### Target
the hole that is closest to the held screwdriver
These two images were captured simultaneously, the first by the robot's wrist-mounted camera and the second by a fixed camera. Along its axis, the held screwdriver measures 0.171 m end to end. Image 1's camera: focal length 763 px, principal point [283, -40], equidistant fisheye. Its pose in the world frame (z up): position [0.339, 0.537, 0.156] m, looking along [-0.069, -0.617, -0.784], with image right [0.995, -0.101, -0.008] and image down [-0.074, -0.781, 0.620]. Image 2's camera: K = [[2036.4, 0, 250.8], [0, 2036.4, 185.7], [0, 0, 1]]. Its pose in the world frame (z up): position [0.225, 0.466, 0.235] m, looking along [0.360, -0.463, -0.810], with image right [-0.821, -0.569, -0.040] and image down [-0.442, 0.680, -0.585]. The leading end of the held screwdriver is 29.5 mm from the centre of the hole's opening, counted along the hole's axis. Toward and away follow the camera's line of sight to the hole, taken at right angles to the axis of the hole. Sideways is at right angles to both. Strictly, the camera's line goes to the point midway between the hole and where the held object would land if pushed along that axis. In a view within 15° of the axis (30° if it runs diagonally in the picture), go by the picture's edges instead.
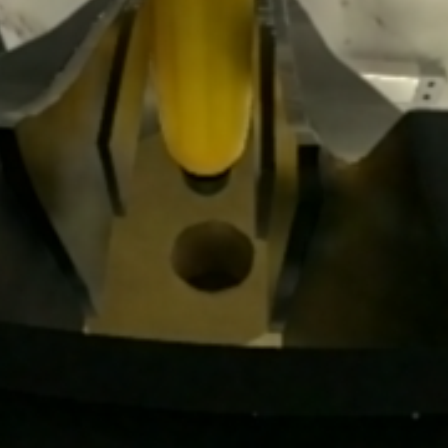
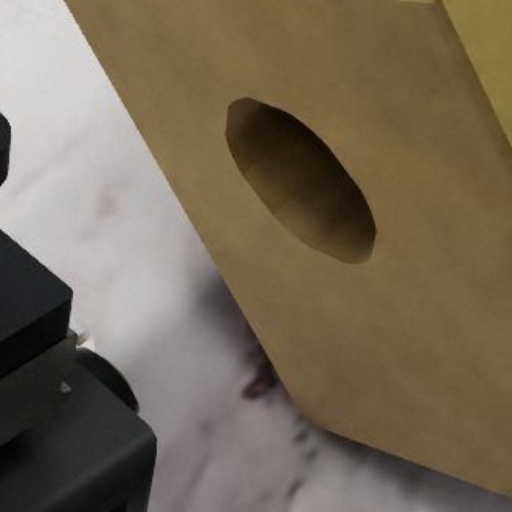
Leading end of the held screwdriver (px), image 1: [207, 183]
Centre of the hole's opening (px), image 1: [212, 255]
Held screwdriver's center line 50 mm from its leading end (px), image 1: [202, 30]
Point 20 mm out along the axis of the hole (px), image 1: [211, 216]
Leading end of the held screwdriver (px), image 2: [114, 375]
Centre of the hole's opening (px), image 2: [298, 182]
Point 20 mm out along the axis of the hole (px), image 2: [169, 296]
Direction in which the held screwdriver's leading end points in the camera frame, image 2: [0.69, -0.62, 0.39]
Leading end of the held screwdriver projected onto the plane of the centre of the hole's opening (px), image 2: [305, 203]
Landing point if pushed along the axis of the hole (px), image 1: [209, 245]
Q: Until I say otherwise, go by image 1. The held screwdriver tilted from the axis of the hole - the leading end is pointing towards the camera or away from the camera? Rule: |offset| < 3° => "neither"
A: neither
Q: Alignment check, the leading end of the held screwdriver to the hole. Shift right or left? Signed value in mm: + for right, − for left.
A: +0.6
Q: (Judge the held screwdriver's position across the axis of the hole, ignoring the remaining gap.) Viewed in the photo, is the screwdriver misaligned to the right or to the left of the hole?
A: Left
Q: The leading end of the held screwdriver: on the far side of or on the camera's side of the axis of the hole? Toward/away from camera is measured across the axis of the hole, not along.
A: Far side
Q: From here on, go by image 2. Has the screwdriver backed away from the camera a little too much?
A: Yes
